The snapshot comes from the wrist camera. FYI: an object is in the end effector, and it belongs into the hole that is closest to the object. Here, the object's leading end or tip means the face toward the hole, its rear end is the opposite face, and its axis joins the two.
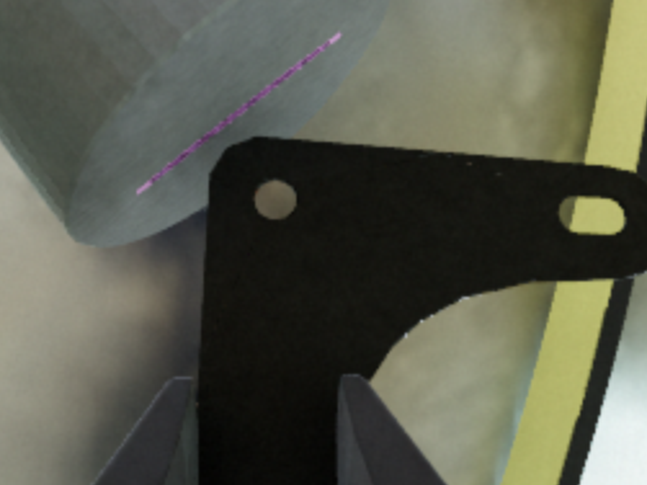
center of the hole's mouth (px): (242, 109)
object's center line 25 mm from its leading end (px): (336, 263)
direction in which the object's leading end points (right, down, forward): [-0.66, -0.69, 0.31]
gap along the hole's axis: 3.0 mm
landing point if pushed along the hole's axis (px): (214, 134)
